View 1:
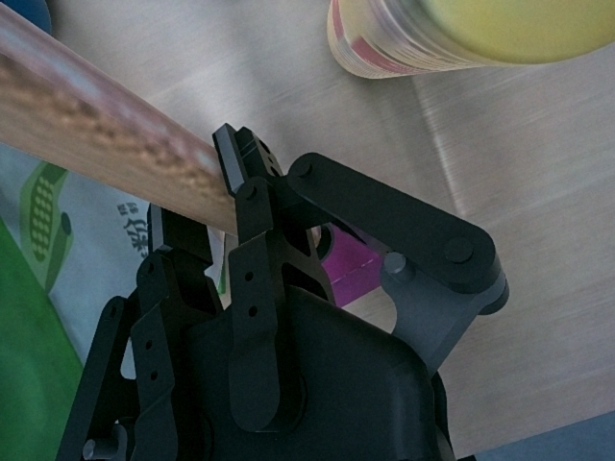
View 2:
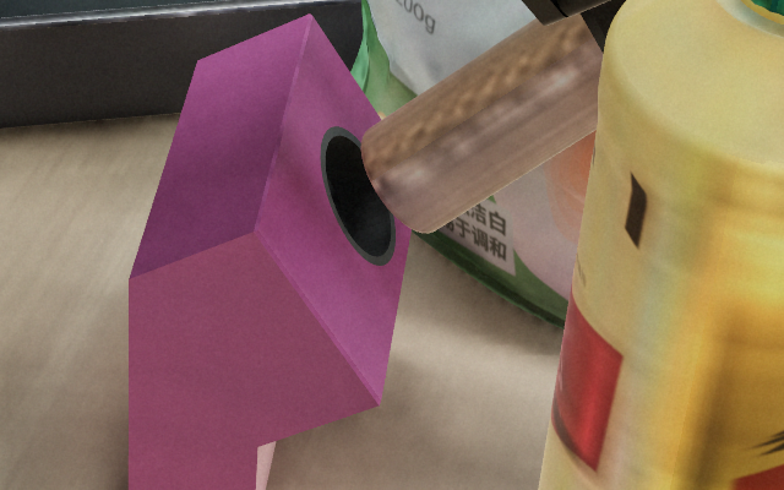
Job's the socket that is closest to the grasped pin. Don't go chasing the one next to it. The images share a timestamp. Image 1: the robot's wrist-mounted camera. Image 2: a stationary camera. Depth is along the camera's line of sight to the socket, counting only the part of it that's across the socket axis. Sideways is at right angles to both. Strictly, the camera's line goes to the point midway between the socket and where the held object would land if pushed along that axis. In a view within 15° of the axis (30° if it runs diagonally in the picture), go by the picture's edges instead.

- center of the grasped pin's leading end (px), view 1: [299, 235]
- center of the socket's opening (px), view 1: [308, 243]
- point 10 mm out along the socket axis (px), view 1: [300, 236]
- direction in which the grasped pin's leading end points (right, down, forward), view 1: [0.45, 0.26, 0.86]
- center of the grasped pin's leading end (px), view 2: [397, 182]
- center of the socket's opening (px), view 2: [358, 195]
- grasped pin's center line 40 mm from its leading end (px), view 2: [537, 92]
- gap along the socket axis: 9.8 mm
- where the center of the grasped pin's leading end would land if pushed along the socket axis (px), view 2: [360, 196]
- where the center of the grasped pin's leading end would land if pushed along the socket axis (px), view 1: [307, 242]

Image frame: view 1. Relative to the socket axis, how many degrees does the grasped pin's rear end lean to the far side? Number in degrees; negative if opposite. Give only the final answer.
-9

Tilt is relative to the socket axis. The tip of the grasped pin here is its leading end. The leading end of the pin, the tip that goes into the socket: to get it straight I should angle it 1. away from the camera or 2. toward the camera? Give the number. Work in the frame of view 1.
2

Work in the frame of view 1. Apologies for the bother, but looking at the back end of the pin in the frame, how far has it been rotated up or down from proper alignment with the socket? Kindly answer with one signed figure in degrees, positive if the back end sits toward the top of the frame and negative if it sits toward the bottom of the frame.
-7°

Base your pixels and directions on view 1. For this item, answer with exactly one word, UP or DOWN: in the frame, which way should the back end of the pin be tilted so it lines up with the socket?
UP

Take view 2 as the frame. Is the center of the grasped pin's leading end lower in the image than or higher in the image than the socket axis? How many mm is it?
lower, 0.3 mm
